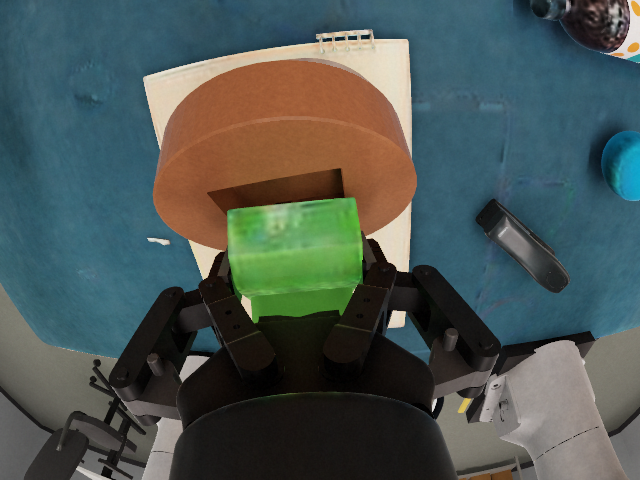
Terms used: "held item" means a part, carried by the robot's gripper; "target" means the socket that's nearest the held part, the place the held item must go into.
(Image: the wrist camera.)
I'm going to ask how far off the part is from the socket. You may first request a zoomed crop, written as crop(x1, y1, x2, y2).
crop(120, 70, 410, 360)
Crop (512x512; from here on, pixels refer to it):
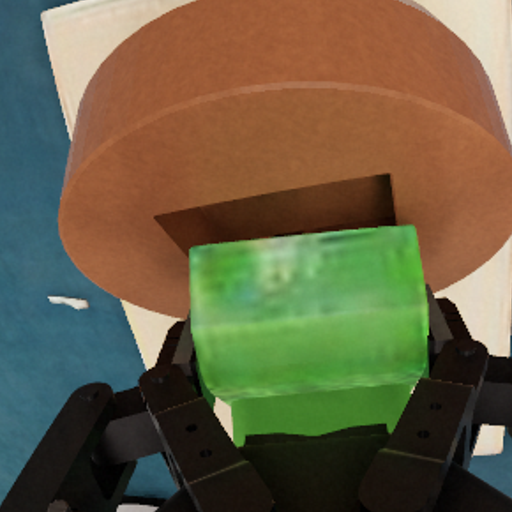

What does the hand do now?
Swing the part's tail end 4 degrees toward the camera, pivoting on its leading end. Roll it 8 degrees counterclockwise, as seen from its tail end. Shift the part 4 mm left and 13 mm toward the camera. Then slide it straight in.
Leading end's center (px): (308, 273)
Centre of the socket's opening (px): (293, 247)
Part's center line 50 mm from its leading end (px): (322, 430)
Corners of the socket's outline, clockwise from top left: (152, 216), (392, 172), (404, 273), (226, 300)
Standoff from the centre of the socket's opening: 3 mm
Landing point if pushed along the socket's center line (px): (307, 265)
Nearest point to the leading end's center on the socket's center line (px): (294, 256)
